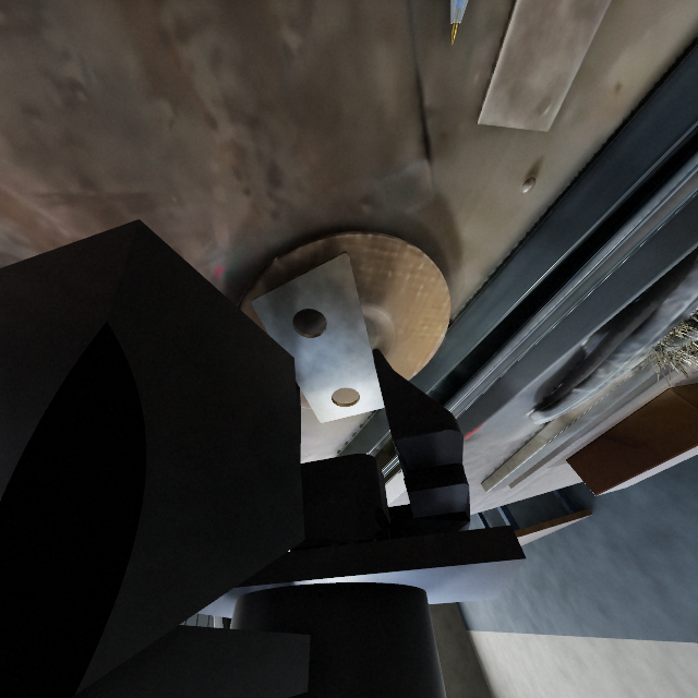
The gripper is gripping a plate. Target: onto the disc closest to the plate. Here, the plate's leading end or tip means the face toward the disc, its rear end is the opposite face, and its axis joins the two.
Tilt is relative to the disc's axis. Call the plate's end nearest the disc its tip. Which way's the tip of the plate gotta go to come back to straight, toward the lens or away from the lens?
Toward
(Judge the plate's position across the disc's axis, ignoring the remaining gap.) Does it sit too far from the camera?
No.
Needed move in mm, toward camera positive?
-12.3 mm
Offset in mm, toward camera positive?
12.3 mm
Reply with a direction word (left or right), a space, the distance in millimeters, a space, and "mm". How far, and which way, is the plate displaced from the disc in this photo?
left 12.6 mm
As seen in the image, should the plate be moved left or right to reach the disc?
Right
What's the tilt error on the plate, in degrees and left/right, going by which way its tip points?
9° right
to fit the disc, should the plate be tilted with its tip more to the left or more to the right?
left
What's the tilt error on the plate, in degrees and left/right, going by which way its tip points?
9° right
